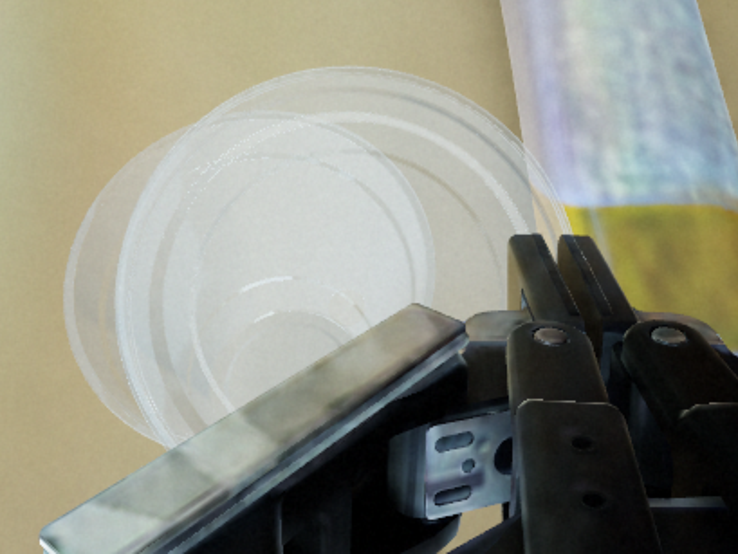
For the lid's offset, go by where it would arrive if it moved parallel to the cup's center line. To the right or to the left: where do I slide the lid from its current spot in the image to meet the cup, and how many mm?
To the left, 19.5 mm
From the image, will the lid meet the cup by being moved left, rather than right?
Yes
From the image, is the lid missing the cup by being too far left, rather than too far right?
No
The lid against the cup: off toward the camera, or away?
toward the camera
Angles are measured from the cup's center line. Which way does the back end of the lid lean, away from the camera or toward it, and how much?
Toward the camera, 33 degrees.
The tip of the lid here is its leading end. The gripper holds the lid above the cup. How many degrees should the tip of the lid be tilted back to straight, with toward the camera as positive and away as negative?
+33°
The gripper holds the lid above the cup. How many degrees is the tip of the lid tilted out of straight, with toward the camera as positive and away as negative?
-33°
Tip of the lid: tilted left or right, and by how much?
Right by 9°
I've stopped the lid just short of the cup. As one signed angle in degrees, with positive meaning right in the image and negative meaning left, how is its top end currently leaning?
-9°
